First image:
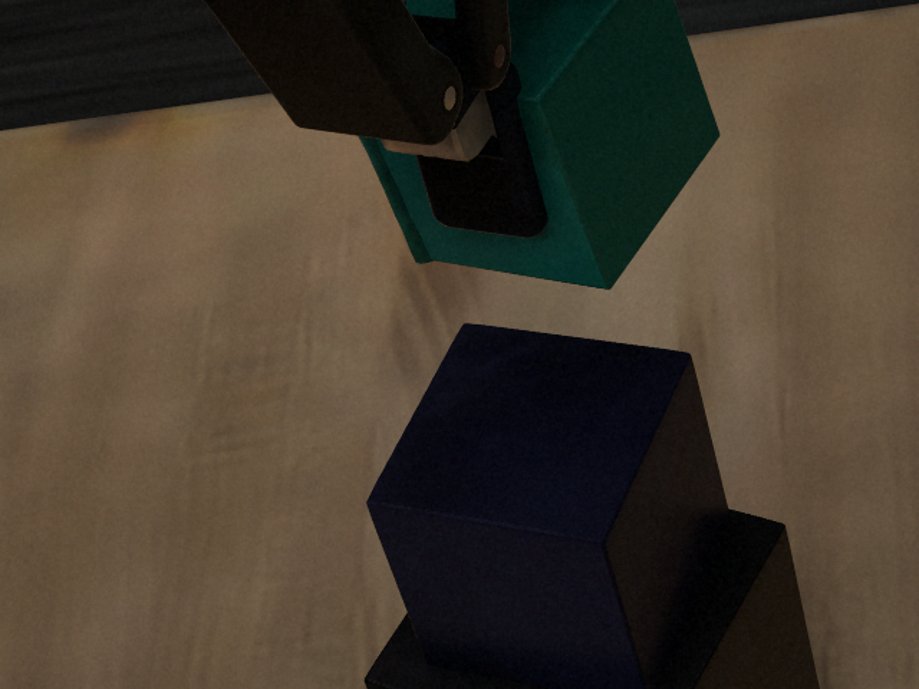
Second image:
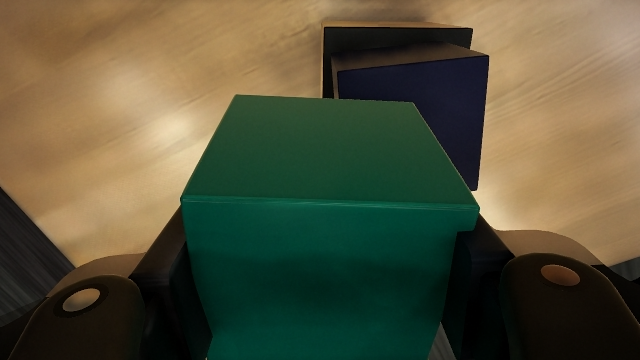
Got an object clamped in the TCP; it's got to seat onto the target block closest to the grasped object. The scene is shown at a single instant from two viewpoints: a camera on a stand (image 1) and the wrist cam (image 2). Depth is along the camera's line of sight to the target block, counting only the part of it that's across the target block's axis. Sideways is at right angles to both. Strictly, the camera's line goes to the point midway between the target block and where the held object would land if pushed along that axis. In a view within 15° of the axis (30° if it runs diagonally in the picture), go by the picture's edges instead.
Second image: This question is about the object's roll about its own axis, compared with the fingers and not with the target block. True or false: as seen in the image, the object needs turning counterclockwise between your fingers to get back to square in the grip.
True
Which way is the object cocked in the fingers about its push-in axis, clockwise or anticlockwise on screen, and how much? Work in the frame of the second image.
clockwise, 7°
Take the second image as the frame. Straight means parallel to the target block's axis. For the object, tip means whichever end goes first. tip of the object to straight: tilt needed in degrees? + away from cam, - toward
+6°
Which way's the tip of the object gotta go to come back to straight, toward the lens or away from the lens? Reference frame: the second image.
Away
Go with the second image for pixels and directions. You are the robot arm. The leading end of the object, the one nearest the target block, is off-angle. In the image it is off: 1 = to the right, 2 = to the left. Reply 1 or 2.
1
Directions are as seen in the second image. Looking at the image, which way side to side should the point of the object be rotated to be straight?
Left
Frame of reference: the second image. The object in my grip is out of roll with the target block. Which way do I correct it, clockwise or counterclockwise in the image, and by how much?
Counterclockwise, by 9°.
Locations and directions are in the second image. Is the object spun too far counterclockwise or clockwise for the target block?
Clockwise
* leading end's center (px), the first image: (566,199)
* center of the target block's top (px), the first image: (529,425)
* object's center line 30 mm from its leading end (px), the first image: (518,76)
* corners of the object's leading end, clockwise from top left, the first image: (528,113), (722,135), (608,294), (411,263)
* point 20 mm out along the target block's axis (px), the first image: (507,352)
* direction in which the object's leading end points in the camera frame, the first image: [0.32, 0.72, 0.62]
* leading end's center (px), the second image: (321,176)
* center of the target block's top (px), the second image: (412,135)
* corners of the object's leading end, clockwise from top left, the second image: (233,93), (416,101), (389,240), (243,236)
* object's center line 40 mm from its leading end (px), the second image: (325,287)
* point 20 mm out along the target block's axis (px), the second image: (429,157)
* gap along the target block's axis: 29.3 mm
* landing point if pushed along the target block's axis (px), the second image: (319,141)
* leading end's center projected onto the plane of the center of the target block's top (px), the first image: (595,308)
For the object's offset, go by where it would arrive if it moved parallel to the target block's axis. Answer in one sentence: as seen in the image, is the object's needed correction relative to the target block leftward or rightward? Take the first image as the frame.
Its needed correction is leftward.
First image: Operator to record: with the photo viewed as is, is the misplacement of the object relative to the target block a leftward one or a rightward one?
Rightward
